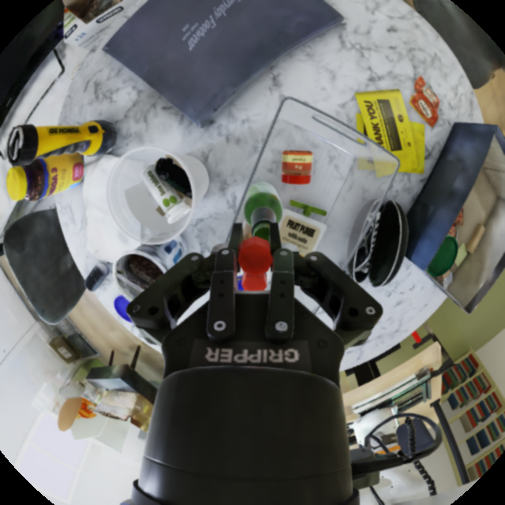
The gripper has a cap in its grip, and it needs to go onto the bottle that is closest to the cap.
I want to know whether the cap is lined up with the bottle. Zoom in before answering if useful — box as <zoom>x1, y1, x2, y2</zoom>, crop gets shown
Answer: <zoom>210, 190, 310, 290</zoom>
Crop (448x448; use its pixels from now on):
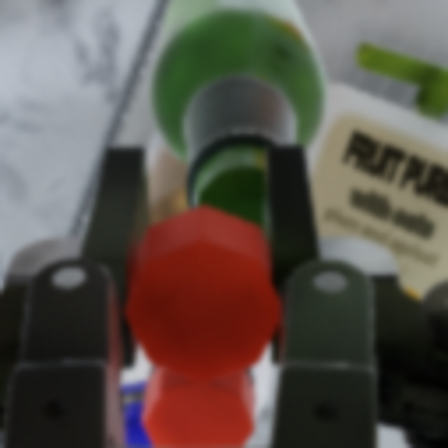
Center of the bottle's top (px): (246, 215)
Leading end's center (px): (204, 277)
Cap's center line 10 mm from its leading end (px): (203, 302)
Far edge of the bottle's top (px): (246, 263)
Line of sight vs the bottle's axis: 22°
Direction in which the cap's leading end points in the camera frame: [0.03, -0.38, 0.92]
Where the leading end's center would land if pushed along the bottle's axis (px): (207, 205)
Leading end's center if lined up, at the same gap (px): (250, 289)

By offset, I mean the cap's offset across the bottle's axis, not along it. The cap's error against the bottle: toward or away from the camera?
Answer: Toward

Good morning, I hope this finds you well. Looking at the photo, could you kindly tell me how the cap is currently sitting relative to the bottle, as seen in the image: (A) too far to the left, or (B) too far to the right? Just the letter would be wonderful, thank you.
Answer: A

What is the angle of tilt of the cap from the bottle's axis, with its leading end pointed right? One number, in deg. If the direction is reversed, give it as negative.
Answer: 0
